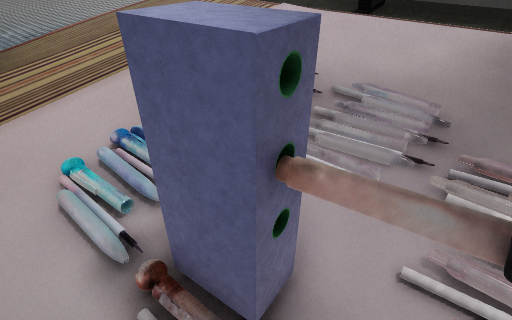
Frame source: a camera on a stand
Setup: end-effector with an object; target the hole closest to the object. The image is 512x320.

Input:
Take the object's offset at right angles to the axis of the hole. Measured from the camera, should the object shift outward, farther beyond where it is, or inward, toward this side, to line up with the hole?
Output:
Outward
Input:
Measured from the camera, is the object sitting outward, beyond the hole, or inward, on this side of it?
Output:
Inward
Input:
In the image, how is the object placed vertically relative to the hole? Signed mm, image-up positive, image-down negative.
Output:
-2.7 mm
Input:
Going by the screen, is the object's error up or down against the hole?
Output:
The error is down on the screen.
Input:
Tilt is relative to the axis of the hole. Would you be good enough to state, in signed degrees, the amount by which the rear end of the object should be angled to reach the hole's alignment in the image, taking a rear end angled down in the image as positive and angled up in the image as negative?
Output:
+2.6°
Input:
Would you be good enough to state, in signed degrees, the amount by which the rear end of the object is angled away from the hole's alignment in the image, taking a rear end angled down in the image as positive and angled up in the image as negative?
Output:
-2.6°
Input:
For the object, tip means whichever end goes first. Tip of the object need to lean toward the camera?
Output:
Yes
